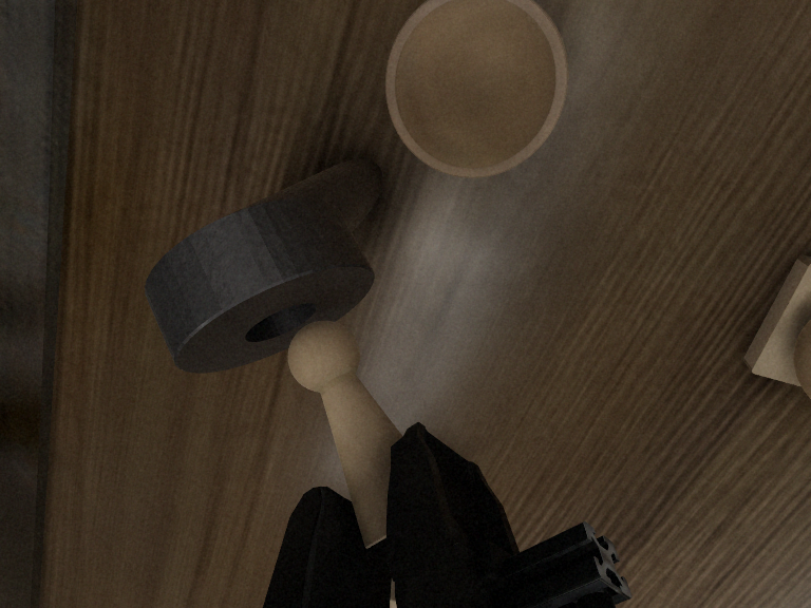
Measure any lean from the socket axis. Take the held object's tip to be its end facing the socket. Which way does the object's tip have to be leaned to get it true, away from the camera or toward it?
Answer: Toward
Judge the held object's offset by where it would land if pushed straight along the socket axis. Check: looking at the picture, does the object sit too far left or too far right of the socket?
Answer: Too far right
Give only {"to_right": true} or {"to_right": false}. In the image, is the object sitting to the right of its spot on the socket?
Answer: {"to_right": true}
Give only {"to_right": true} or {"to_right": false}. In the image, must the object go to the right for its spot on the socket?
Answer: {"to_right": false}
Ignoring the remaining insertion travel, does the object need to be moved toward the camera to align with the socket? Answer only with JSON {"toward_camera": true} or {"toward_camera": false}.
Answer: {"toward_camera": false}
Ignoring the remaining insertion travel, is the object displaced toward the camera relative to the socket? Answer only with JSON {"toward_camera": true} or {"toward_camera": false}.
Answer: {"toward_camera": true}
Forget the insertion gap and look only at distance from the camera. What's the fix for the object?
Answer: Move it away from the camera.
